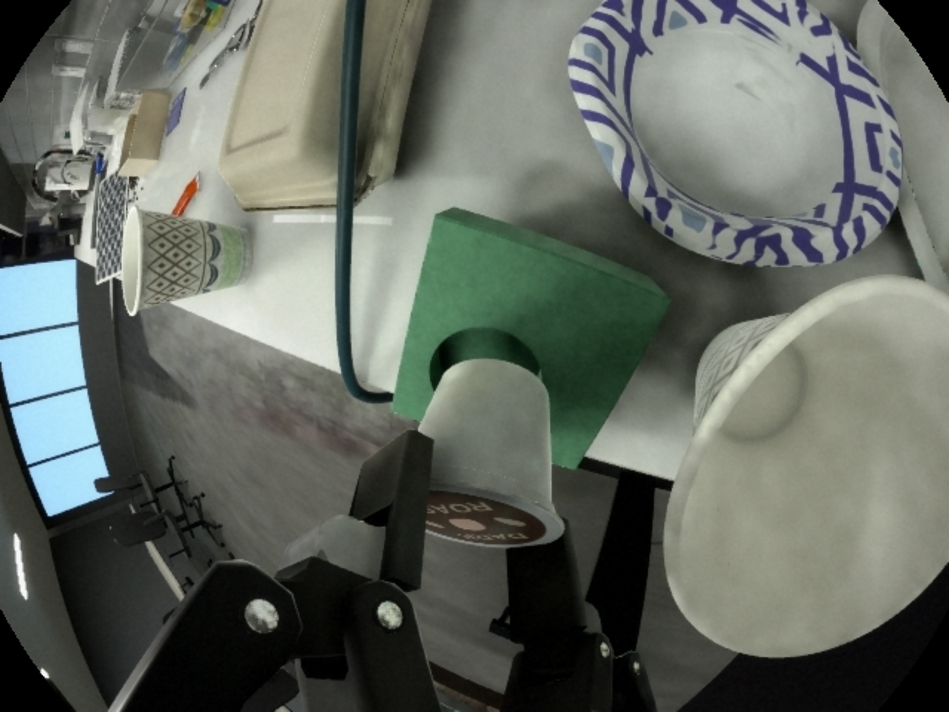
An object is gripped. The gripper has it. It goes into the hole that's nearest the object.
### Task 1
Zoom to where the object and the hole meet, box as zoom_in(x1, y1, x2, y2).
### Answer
zoom_in(310, 240, 650, 580)
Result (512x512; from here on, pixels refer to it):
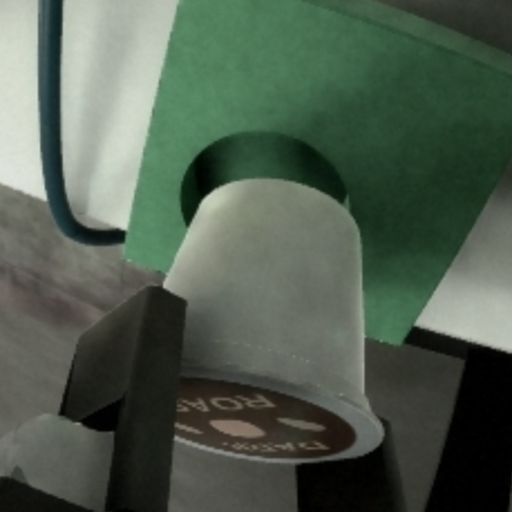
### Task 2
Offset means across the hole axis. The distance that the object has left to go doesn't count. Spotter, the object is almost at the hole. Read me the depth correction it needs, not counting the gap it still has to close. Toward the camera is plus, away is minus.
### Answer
-4 mm
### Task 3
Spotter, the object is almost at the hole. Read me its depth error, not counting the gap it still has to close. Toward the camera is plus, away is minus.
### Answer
+4 mm
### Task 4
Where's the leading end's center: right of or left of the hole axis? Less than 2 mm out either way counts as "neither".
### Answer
Right
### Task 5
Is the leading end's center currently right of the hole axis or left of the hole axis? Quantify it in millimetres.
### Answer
Right, 5 mm
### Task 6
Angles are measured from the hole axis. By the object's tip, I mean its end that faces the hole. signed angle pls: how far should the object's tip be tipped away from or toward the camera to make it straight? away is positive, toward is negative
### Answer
+19°
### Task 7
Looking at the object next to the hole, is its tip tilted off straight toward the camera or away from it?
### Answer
Its tip is tilted off toward the camera.
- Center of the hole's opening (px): [263, 209]
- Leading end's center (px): [277, 234]
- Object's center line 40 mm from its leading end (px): [243, 404]
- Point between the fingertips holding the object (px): [250, 374]
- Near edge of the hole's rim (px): [279, 132]
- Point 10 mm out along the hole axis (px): [257, 231]
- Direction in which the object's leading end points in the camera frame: [0.18, -0.71, 0.68]
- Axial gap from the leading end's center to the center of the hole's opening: 16 mm
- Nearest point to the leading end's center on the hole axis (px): [254, 244]
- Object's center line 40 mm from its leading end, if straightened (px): [250, 367]
